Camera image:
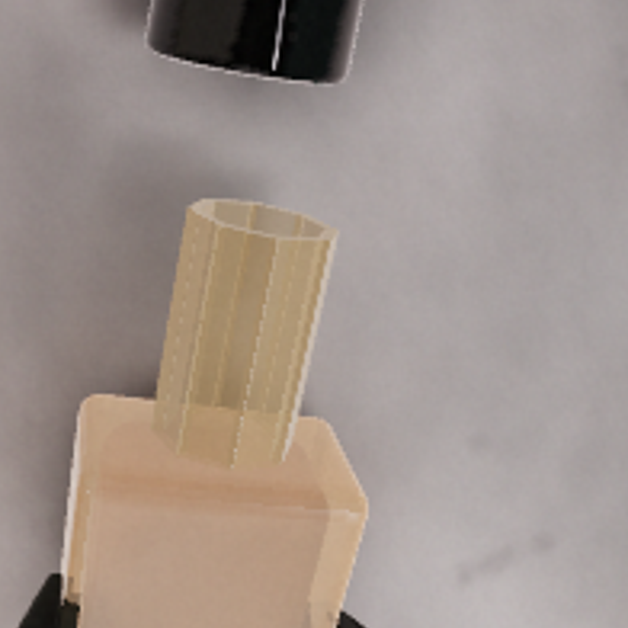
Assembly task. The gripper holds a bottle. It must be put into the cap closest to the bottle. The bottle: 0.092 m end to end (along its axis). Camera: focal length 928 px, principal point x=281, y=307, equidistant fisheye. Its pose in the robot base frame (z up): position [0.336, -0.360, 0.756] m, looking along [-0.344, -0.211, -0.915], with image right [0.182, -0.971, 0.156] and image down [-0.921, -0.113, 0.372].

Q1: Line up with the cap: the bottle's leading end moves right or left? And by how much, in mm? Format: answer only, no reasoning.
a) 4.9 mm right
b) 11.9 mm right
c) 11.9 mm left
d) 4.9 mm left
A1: d
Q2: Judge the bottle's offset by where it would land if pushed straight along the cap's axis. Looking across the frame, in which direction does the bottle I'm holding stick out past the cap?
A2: To the right.
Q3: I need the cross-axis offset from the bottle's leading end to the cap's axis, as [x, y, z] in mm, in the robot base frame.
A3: [0.0, 4.8, -1.3]
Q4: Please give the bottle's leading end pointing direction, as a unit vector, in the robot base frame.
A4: [1.00, -0.02, -0.04]
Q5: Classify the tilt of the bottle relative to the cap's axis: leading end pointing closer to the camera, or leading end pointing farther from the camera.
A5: Farther
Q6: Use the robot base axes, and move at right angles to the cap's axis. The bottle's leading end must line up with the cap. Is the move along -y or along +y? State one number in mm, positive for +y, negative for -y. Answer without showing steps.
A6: 4.8
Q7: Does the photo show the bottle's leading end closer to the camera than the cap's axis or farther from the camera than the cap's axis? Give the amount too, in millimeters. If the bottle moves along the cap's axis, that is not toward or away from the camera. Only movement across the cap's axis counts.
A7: Unclear from this view: probably between 12.0 mm closer and 2.0 mm farther. A closer look or another angle would help.
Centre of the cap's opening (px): x=245, y=65
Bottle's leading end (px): x=264, y=218
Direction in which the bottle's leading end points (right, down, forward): [0.19, -0.93, -0.30]
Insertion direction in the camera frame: [0.18, -0.92, -0.34]
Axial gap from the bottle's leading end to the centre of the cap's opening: 15.9 mm
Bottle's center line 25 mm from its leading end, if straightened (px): x=227, y=422
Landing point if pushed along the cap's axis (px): x=291, y=74
